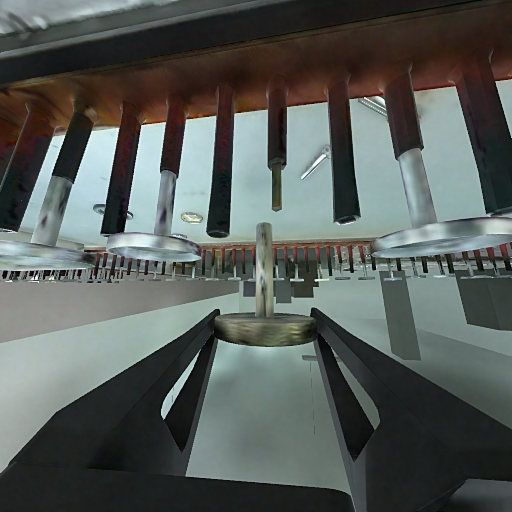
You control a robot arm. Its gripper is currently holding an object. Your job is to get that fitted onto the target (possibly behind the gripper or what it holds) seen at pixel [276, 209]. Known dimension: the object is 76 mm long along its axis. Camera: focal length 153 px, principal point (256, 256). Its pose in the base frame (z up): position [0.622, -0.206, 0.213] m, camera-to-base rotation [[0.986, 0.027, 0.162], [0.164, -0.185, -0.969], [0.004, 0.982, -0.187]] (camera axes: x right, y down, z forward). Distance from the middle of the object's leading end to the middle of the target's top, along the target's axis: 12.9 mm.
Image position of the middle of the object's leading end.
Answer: (264, 226)
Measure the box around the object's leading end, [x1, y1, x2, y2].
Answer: [256, 222, 272, 229]
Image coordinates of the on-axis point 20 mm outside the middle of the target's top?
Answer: (277, 233)
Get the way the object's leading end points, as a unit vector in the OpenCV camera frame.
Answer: [0.01, -0.96, 0.27]
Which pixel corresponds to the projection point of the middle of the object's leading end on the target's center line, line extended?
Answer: (277, 224)
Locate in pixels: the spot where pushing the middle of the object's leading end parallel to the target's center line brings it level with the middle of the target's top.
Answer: (264, 210)
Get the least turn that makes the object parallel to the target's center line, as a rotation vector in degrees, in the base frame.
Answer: [5, 2, 0]
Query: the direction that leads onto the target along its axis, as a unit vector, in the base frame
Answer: [0.00, 0.00, -1.00]
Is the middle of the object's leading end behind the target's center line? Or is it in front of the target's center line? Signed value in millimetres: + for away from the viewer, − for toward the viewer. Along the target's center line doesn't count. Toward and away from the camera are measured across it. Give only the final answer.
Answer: 1.3
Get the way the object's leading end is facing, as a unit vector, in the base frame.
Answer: [0.03, -0.08, -1.00]
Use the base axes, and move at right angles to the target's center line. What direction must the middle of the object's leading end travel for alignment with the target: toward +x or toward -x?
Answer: +x
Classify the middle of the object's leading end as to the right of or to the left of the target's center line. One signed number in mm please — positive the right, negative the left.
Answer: -10.2
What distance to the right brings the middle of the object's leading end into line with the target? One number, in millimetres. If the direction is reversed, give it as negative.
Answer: 10.2
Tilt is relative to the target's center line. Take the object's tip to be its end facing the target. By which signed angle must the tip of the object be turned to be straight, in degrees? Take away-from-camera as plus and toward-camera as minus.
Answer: -5°
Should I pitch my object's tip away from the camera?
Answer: No.
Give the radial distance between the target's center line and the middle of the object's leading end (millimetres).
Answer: 10.3
